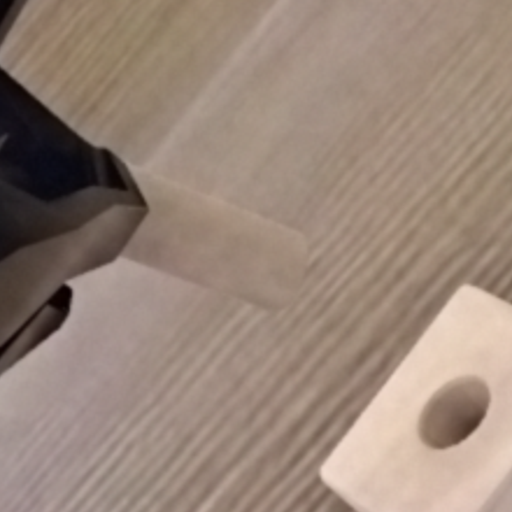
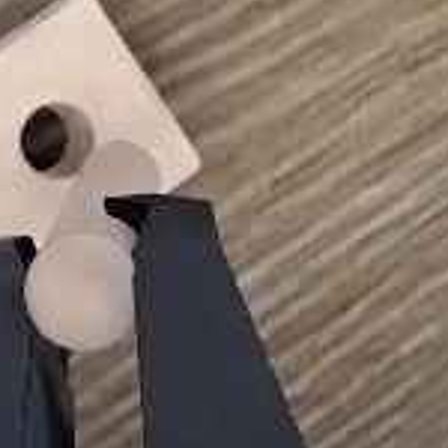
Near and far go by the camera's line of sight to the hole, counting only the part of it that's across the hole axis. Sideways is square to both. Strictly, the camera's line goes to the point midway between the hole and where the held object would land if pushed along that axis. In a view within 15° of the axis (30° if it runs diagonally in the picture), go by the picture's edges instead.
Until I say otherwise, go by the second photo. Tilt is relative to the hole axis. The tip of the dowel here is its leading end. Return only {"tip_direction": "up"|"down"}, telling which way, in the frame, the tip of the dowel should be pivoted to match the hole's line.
{"tip_direction": "down"}
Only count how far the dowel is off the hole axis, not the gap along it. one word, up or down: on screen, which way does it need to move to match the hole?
up
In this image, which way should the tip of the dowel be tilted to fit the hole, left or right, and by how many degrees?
Left, 19 degrees
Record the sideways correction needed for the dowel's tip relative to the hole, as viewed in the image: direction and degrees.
Left, 19°
